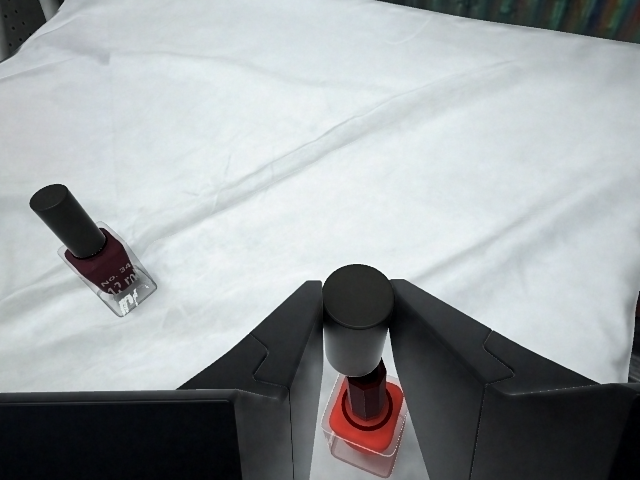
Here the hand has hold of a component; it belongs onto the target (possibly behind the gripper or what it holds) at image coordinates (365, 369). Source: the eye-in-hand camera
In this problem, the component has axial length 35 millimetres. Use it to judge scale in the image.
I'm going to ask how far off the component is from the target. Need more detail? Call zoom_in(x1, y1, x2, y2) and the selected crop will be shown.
zoom_in(280, 240, 460, 420)
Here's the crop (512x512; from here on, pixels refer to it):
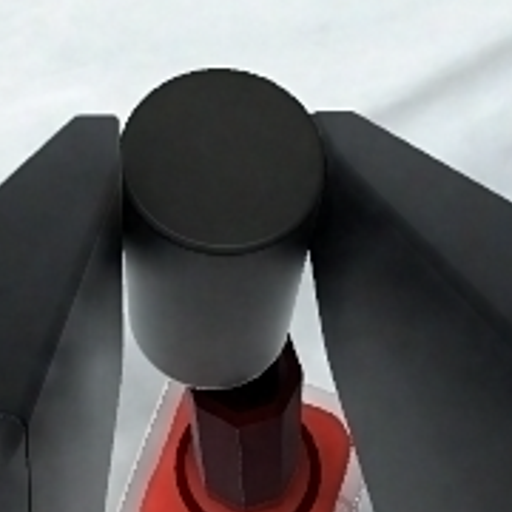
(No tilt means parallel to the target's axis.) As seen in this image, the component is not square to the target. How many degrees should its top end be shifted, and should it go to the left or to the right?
4 degrees, to the left
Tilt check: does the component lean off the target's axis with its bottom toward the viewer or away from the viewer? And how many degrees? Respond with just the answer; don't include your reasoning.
away, 4°
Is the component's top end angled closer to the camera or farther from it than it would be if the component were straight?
It's angled closer to the camera.
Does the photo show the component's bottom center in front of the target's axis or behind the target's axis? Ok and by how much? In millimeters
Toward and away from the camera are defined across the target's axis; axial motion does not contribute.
behind, 3.9 mm
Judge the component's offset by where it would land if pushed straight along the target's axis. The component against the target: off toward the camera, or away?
away
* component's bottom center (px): (209, 309)
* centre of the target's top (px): (242, 367)
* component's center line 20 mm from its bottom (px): (215, 229)
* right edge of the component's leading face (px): (290, 306)
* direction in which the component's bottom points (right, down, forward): [0.04, 0.57, 0.82]
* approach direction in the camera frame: [0.10, 0.63, 0.77]
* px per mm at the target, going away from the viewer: 9.2
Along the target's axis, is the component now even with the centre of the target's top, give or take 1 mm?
no
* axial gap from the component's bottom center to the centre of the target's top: 6.2 mm
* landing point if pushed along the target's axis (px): (211, 334)
